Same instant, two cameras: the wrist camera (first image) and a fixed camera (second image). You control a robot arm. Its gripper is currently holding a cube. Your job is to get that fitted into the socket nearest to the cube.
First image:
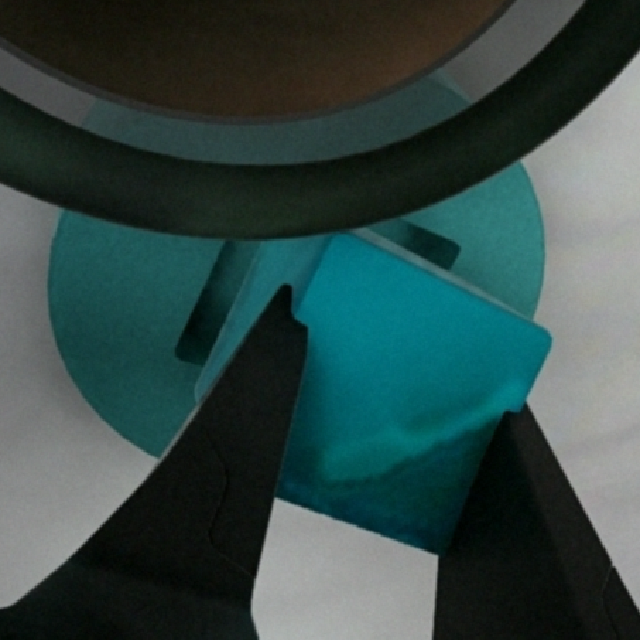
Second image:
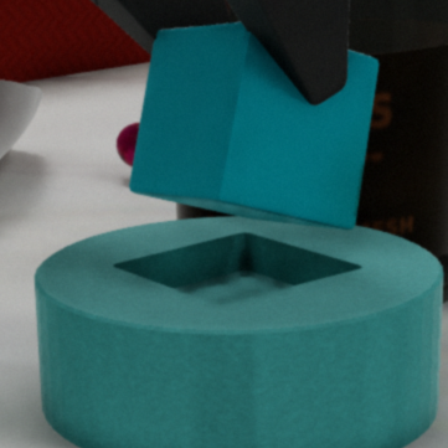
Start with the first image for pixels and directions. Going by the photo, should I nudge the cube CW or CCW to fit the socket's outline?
Nudge it 4° CCW.
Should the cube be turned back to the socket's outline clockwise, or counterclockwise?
counterclockwise
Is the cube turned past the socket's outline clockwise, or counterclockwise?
clockwise
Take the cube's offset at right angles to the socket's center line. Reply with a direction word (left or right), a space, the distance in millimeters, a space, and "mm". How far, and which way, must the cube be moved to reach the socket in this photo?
left 1.0 mm
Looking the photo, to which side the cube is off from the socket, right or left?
Right
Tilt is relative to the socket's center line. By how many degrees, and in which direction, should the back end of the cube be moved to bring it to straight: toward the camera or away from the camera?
19°, away from the camera
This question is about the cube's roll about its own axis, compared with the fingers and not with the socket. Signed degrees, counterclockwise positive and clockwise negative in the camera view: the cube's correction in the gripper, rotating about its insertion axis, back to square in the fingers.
2°
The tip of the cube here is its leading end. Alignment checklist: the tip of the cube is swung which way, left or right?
left
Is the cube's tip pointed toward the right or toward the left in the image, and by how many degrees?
Toward the left, 9°
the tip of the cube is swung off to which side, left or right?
left
